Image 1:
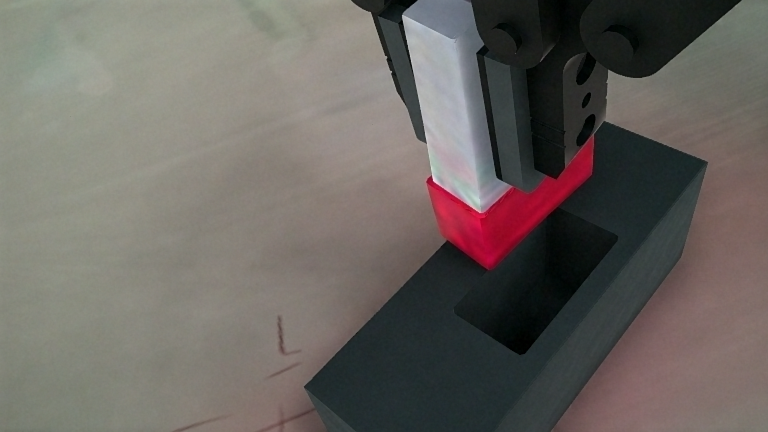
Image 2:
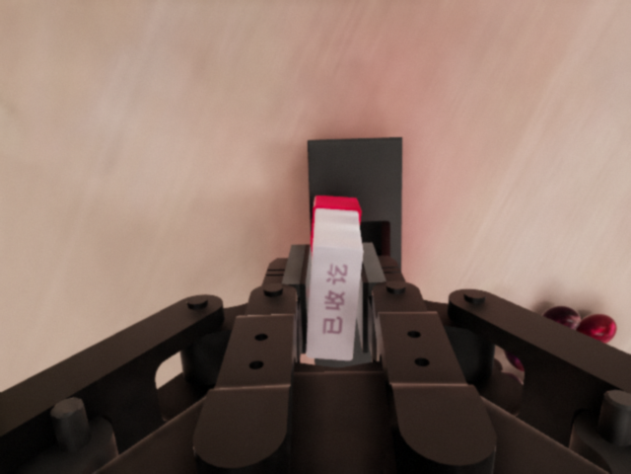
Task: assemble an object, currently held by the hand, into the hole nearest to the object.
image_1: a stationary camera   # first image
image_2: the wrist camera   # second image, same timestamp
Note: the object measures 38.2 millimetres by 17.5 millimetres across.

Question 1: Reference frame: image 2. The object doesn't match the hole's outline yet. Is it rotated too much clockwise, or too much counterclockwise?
It's rotated too much clockwise.
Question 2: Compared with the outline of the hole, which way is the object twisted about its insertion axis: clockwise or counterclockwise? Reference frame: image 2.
It's twisted clockwise.
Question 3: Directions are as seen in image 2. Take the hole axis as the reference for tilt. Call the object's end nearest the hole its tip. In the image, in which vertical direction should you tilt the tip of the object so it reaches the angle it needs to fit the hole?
Down
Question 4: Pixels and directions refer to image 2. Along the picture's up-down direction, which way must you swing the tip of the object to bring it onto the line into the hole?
Downward
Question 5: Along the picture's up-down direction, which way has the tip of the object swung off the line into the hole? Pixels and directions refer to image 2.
Upward
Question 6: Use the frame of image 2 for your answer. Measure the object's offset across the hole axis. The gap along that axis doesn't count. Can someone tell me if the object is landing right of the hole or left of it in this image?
It's landing left of it.
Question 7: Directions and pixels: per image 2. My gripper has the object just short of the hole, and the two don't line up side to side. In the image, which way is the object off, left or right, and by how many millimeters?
Left, 15.0 mm
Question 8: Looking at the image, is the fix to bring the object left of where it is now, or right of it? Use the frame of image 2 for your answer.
The fix is to bring it right.
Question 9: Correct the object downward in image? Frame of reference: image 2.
Yes
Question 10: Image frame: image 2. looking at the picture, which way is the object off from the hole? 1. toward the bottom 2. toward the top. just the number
2
